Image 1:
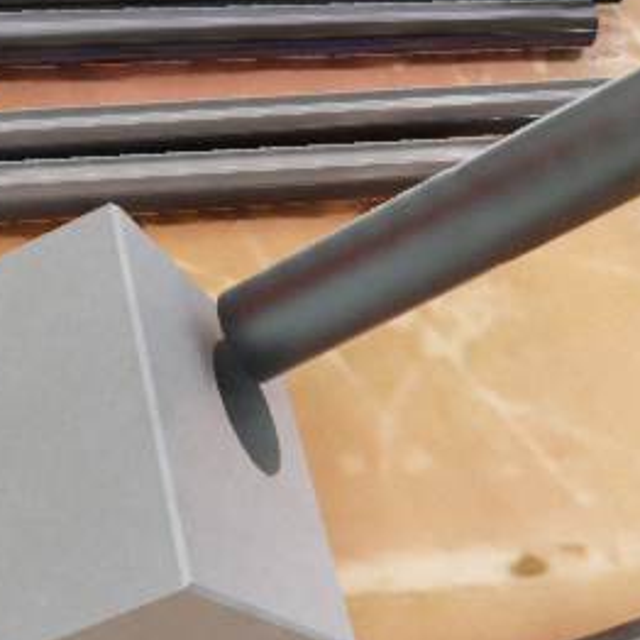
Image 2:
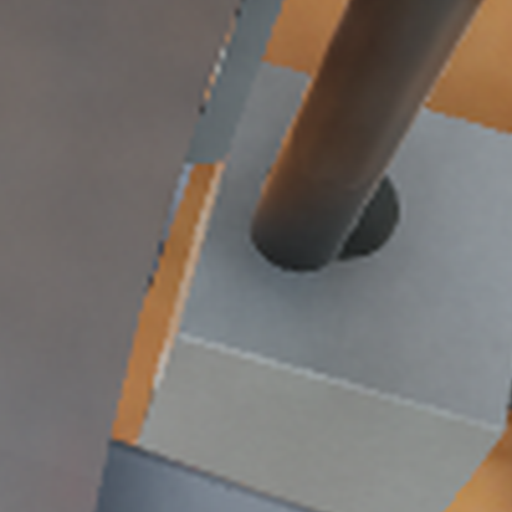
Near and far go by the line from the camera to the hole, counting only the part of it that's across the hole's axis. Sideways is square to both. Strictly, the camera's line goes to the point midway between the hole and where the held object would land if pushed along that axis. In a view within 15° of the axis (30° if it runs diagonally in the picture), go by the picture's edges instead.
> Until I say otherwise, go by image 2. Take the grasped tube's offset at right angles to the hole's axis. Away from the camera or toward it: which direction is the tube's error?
Toward the camera.
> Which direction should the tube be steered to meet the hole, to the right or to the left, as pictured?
It should be steered to the right.
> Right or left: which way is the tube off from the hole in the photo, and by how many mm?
Left, 2 mm
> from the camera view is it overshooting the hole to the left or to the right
to the left
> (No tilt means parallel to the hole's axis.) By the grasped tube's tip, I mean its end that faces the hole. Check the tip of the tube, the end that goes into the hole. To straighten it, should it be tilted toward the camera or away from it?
Toward the camera
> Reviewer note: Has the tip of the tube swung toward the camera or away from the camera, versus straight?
The tip has swung 7° away from the camera.
